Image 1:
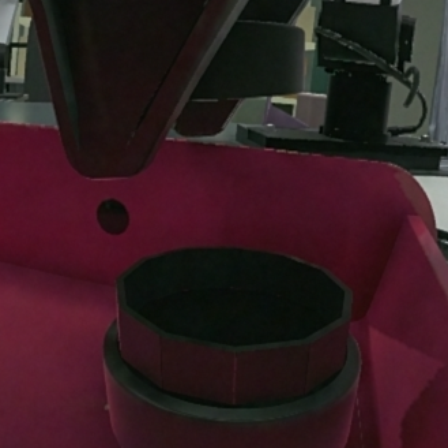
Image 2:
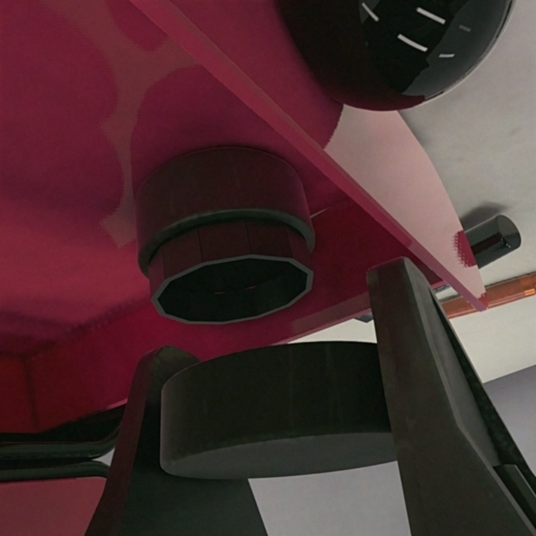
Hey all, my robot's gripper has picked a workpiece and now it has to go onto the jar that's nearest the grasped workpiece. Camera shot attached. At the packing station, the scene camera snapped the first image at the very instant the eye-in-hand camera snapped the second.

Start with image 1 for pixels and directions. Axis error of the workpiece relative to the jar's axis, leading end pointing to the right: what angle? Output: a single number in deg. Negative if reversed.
6

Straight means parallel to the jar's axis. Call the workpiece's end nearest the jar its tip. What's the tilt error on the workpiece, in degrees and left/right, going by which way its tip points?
6° right

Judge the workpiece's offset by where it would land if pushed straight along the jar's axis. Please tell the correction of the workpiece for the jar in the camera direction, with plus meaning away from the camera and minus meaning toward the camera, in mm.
-25 mm

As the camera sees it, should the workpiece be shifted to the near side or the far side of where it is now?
the near side

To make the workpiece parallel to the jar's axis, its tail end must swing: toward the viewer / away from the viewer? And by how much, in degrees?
1° away

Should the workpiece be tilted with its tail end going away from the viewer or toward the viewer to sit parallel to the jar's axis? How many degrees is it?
1° away
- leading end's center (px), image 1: [188, 93]
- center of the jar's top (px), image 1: [234, 287]
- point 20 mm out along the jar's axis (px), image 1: [242, 172]
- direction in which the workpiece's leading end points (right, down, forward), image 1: [-0.02, 0.97, 0.24]
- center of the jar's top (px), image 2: [234, 294]
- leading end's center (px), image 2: [294, 384]
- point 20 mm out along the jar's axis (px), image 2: [246, 370]
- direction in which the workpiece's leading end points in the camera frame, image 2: [-0.08, -0.87, 0.48]
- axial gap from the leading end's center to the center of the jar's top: 31 mm
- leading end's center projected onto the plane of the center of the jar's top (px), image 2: [265, 240]
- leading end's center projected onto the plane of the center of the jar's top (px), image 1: [180, 236]

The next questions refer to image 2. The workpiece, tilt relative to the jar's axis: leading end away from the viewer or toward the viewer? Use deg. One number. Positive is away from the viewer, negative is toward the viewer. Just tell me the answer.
3

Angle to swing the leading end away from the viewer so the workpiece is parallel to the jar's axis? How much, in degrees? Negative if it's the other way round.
-3
